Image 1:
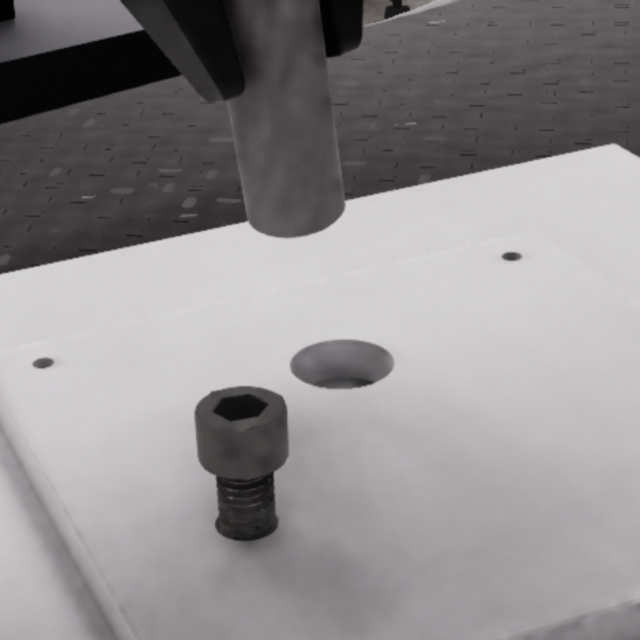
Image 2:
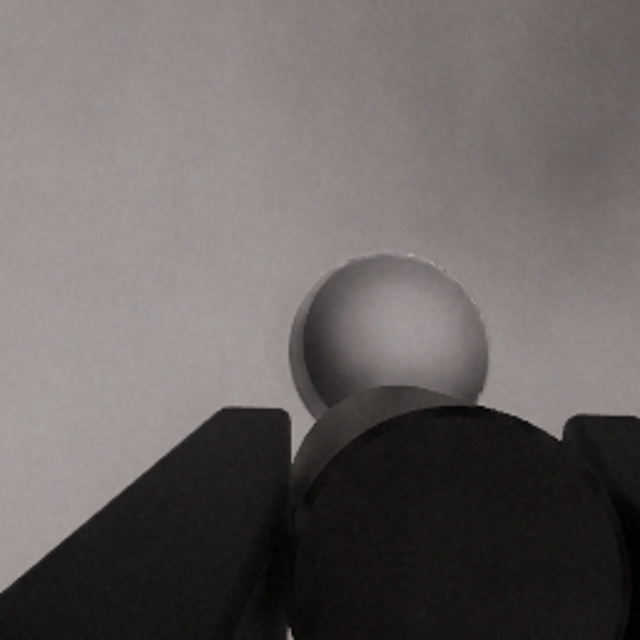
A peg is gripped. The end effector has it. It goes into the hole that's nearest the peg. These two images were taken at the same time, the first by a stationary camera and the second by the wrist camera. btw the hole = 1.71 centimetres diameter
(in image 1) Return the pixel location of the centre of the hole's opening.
(341, 363)

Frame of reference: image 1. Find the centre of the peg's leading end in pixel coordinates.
(296, 212)

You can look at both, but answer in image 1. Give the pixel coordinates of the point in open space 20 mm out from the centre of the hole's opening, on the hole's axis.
(338, 253)

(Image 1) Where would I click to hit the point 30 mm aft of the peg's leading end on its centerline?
(271, 46)

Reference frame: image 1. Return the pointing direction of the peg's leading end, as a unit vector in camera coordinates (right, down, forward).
[0.18, 0.77, 0.61]

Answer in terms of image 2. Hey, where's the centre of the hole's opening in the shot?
(388, 352)

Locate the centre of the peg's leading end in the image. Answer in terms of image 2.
(398, 496)

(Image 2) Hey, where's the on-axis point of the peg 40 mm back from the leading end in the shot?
(442, 559)

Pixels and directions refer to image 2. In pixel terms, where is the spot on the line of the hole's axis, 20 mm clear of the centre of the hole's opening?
(360, 380)

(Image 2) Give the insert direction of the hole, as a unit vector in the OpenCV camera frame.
[0.17, 0.01, 0.99]

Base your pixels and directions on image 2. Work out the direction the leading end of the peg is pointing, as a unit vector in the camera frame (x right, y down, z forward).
[0.01, 0.11, 0.99]

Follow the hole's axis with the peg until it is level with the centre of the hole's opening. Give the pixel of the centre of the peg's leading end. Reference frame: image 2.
(427, 443)

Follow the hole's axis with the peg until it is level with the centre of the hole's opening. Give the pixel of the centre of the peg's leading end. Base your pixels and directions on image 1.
(302, 349)

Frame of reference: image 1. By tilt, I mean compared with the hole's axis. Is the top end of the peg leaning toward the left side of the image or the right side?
Left side

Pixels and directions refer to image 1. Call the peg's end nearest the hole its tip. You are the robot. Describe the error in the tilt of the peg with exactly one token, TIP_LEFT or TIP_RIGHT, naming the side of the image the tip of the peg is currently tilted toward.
TIP_RIGHT

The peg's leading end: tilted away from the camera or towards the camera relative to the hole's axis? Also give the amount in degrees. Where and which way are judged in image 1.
Away, 9.4°

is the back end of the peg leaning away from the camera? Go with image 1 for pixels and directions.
no

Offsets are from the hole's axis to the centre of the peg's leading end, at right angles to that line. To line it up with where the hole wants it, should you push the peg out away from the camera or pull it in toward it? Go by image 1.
Pull in

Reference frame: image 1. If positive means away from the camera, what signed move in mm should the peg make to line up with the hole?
-5.3 mm

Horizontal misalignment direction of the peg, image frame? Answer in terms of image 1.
left

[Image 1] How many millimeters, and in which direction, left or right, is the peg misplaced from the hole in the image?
6.6 mm, left
